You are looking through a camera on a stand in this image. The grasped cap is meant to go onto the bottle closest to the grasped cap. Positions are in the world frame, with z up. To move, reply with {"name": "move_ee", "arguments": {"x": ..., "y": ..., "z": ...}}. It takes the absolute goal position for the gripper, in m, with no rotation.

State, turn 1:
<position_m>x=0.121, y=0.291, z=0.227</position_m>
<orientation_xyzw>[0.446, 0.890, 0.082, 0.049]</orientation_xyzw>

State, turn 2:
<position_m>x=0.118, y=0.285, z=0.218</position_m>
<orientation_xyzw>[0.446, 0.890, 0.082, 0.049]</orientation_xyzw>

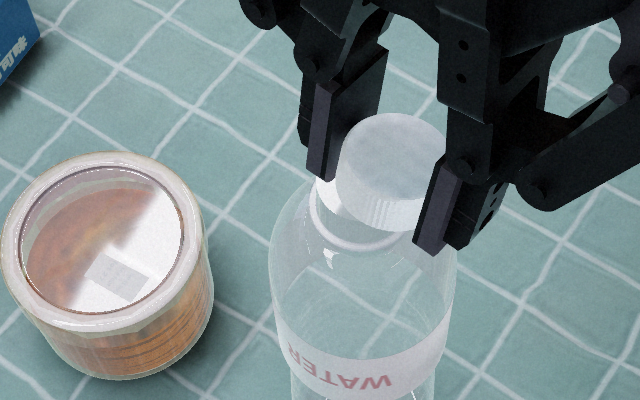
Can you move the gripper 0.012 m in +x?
{"name": "move_ee", "arguments": {"x": 0.130, "y": 0.285, "z": 0.218}}
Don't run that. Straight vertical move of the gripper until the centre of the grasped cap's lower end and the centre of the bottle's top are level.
{"name": "move_ee", "arguments": {"x": 0.118, "y": 0.285, "z": 0.213}}
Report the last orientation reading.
[0.446, 0.890, 0.082, 0.049]
